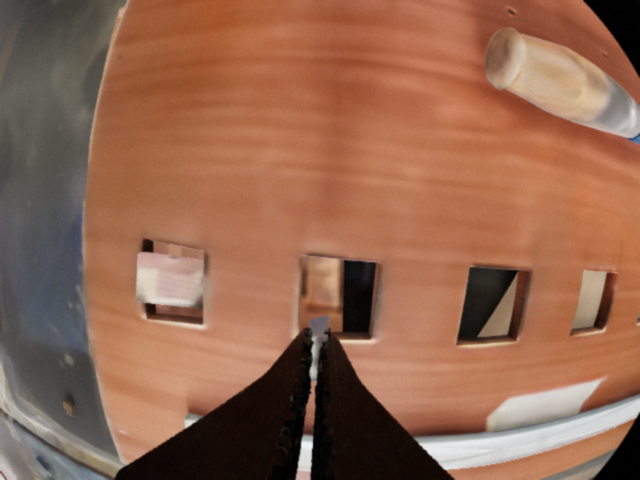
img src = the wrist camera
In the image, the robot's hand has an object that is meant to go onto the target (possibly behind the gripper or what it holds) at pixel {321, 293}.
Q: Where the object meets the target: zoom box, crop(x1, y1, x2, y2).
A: crop(210, 210, 390, 390)
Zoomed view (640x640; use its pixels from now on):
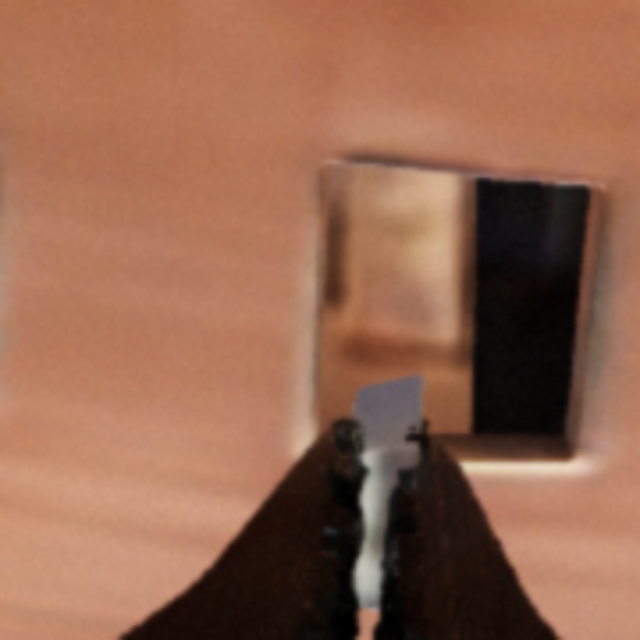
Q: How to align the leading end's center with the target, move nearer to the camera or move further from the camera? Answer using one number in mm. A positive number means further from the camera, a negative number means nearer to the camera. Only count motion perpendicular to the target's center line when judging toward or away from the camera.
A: -7.7
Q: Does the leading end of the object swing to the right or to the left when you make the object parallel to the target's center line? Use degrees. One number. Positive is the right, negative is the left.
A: 0
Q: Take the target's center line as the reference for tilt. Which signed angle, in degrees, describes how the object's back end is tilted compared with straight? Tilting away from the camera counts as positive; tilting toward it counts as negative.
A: +12°
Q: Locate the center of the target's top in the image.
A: (397, 297)
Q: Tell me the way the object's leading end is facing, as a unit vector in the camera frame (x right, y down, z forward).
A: [0.05, -0.28, 0.96]
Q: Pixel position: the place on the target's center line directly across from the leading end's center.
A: (389, 378)
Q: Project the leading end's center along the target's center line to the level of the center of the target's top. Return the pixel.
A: (392, 357)
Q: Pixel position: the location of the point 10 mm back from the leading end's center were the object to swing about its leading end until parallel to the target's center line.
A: (379, 496)
